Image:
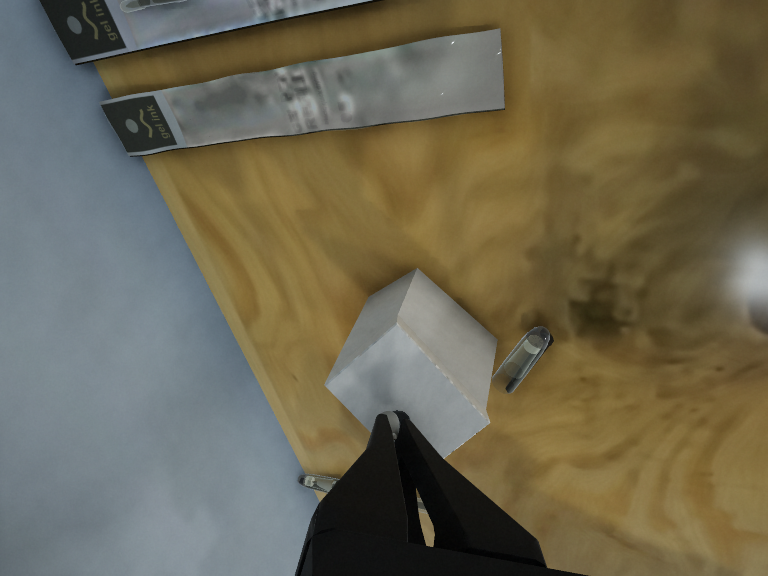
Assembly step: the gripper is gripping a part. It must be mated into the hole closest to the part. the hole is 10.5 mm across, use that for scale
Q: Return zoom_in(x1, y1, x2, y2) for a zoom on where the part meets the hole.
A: zoom_in(340, 370, 440, 470)
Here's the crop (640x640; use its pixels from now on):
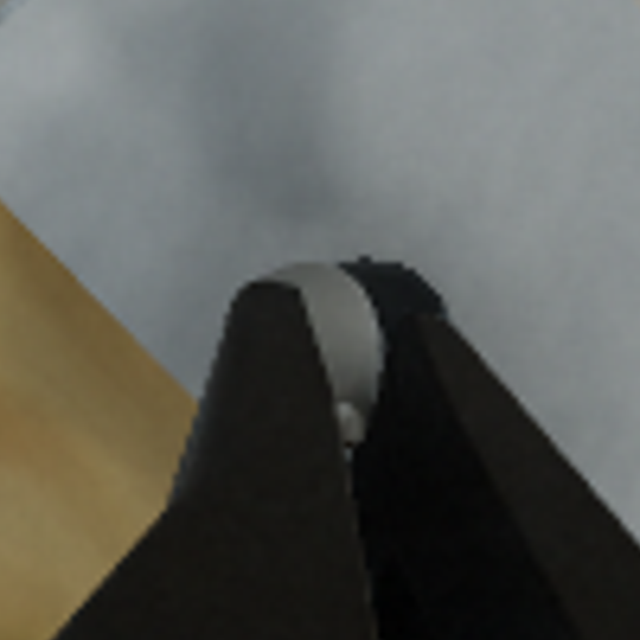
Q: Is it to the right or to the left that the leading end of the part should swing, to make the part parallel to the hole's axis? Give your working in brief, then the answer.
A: Leading end at (304, 330)
10 mm back along its center line: (329, 393)
If it were straight, that would be at (295, 413)
The difference has a component of 32.3 px to the right
At about 17.04 px/mm, that's 32.3 / 17.04 = 1.9 mm
Its tail end leans asin(1.9 / 10) = 11° that way, so its leading end points to the left
Answer: Right
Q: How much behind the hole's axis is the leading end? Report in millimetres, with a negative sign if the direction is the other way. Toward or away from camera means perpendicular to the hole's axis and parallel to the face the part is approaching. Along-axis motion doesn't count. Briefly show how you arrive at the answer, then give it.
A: Leading end at (304, 330), hole at (370, 335)
Gap along the axis ≈ 5.4 mm
Pushed straight in, it lands at (309, 289)
Its miss has a component of 38.8 px toward the viewer
Scale that way ≈ 14.39 px/mm
Offset = 38.8 / 14.39 = 2.7 mm
Answer: -2.7
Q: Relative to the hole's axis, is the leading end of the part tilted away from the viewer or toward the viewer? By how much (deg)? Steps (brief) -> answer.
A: Leading end at (304, 330)
10 mm back along its center line: (329, 393)
If it were straight, that would be at (295, 413)
The difference has a component of 21.4 px toward the viewer
At about 15.55 px/mm, that's 21.4 / 15.55 = 1.4 mm
Its tail end leans asin(1.4 / 10) = 8° that way, so its leading end points away from the viewer
Answer: Away, 8°
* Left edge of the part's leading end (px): (234, 328)
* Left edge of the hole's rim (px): (287, 326)
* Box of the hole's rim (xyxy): [287, 258, 452, 410]
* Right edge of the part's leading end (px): (374, 333)
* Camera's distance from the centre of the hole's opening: 19.7 cm
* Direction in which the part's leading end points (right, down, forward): [-0.14, -0.08, 0.99]
